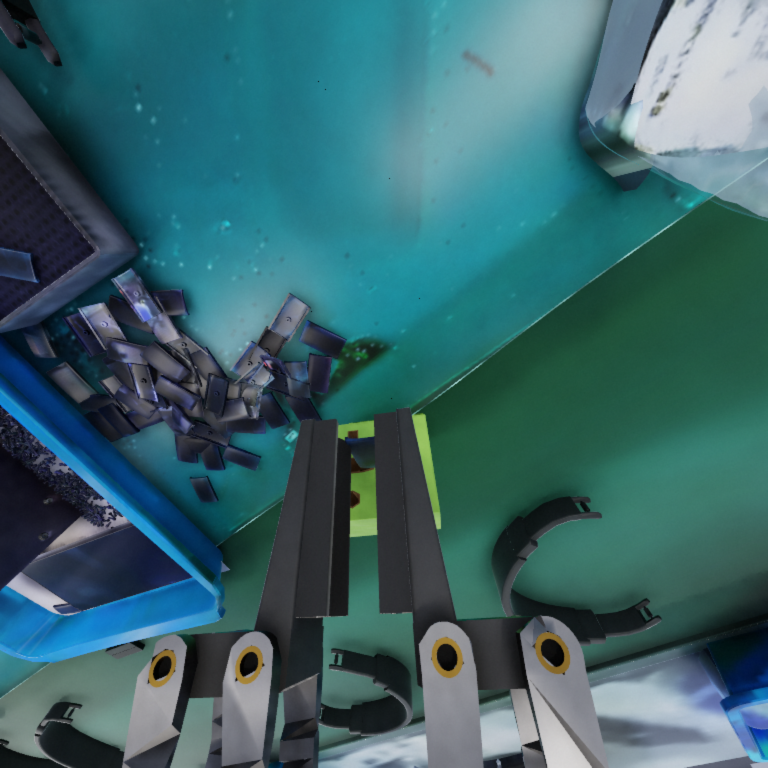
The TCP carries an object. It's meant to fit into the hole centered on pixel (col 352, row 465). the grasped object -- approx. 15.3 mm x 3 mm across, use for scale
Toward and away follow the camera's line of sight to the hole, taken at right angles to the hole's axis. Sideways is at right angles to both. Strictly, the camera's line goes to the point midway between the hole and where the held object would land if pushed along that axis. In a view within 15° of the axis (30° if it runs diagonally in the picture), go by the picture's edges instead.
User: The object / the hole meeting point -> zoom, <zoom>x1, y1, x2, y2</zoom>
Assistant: <zoom>280, 400, 460, 580</zoom>
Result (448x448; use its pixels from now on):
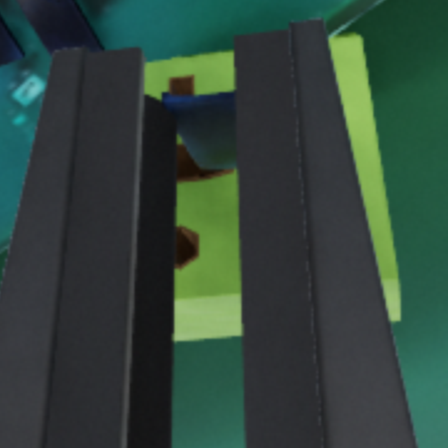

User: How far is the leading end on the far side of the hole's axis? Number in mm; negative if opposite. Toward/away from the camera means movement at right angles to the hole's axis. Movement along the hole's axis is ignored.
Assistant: -13.2

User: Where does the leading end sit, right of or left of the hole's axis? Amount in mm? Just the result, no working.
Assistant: right, 9.9 mm

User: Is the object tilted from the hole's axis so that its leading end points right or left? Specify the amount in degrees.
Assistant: 0°
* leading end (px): (241, 162)
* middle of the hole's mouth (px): (180, 162)
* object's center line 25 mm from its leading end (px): (214, 102)
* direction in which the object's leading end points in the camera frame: [0.15, 0.58, 0.80]
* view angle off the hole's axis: 26°
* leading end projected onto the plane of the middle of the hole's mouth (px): (254, 190)
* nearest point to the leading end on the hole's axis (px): (161, 133)
